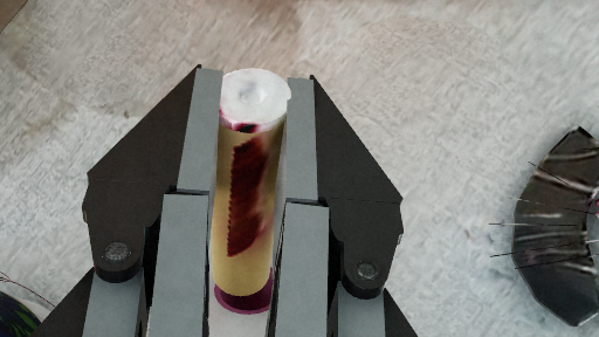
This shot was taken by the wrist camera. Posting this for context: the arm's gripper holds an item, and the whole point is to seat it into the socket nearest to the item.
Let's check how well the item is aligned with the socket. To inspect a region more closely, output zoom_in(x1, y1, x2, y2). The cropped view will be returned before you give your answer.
zoom_in(10, 7, 340, 337)
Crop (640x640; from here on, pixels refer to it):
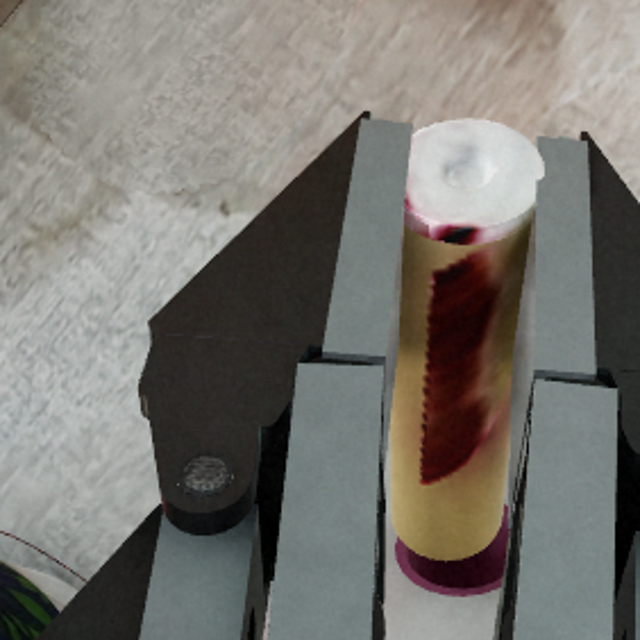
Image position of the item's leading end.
(447, 512)
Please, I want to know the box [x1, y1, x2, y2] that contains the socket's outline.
[404, 503, 525, 588]
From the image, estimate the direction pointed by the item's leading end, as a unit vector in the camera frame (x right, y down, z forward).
[-0.10, 0.66, 0.75]
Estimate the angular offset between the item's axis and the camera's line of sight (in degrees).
32.2°
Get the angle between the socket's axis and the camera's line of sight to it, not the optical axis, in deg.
46.7°
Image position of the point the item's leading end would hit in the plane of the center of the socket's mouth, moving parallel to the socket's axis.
(449, 552)
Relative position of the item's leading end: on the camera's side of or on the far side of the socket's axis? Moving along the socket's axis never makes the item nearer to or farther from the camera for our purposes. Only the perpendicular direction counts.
Camera's side
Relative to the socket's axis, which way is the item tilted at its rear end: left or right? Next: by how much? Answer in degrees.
Right, 3.7°
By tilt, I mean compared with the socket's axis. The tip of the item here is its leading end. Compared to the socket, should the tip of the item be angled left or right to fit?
Right.
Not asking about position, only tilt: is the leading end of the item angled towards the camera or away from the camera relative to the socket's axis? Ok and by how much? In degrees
Away, 16.1°
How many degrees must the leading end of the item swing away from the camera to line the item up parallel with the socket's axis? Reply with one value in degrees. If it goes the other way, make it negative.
-16.1
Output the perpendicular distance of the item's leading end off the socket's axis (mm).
3.0 mm
